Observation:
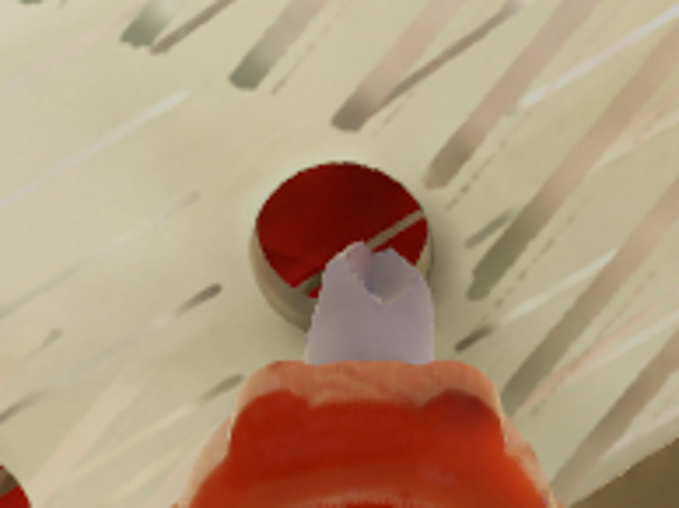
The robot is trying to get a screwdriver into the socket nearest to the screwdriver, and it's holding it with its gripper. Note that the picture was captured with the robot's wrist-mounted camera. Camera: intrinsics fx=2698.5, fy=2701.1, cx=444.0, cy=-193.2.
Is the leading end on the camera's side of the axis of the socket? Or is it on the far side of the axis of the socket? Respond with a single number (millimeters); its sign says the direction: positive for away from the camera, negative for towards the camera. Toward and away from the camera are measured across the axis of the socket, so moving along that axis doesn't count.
2

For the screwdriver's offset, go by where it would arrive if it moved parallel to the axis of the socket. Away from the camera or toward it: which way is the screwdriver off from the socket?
away
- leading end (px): x=368, y=269
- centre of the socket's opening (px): x=341, y=250
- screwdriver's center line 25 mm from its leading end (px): x=369, y=371
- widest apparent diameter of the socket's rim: 180 px
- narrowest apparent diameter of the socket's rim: 173 px
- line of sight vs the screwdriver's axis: 17°
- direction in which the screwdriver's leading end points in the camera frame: [-0.03, -0.13, 0.99]

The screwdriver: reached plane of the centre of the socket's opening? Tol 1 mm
yes
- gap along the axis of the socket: 0 mm
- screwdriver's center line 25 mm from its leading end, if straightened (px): x=369, y=371
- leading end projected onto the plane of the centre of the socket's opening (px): x=368, y=268
